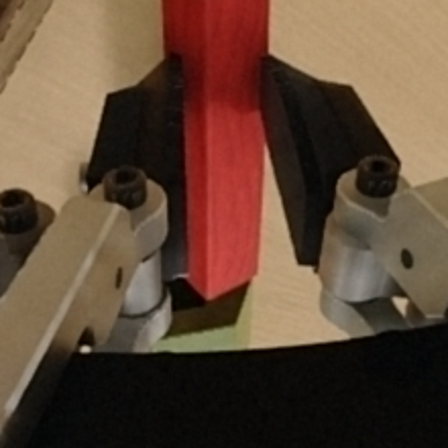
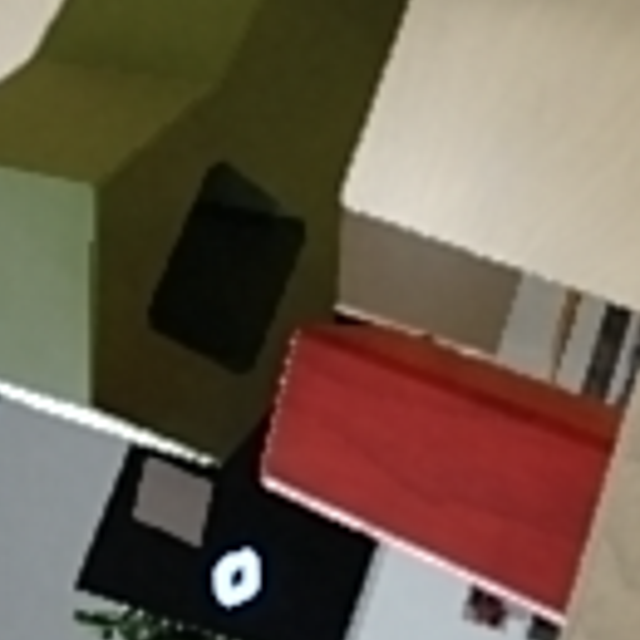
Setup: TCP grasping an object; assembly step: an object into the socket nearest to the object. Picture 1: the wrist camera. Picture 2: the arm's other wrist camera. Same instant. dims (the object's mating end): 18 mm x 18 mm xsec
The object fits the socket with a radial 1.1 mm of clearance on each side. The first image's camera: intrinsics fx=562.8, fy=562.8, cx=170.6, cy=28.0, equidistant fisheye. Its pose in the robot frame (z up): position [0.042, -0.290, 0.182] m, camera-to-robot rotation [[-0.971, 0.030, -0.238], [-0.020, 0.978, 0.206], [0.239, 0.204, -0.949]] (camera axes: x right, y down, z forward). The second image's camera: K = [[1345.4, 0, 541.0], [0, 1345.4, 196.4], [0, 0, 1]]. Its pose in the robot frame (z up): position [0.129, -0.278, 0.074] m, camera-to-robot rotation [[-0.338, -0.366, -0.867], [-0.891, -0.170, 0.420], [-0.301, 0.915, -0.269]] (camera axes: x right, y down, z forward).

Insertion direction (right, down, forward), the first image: [0.04, 0.97, 0.22]
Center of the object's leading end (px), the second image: (322, 398)
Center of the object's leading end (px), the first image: (215, 272)
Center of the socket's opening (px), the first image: (178, 288)
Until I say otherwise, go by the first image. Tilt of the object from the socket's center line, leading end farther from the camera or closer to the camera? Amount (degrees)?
Farther, 6°
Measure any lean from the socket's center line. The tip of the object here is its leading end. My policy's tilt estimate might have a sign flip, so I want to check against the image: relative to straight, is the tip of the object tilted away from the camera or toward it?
The tip is tilted away from the camera.
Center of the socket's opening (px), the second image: (232, 271)
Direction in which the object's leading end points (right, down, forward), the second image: [-0.83, -0.23, 0.51]
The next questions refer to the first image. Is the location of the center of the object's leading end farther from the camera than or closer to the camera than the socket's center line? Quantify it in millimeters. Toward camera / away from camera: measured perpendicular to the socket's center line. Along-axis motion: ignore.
Closer, 7.7 mm
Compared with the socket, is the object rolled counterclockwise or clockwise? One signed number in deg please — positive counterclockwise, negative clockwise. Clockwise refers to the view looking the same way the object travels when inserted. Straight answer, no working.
19
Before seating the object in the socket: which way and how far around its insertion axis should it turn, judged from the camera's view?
clockwise 19°
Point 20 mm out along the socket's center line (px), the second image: (374, 303)
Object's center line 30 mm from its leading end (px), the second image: (542, 488)
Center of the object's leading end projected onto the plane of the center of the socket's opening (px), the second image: (242, 376)
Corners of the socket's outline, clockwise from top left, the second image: (214, 154), (311, 225), (248, 380), (141, 324)
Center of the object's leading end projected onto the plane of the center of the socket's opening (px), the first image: (215, 303)
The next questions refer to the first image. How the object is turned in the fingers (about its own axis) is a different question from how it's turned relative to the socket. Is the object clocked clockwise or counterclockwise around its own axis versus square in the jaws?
Counterclockwise
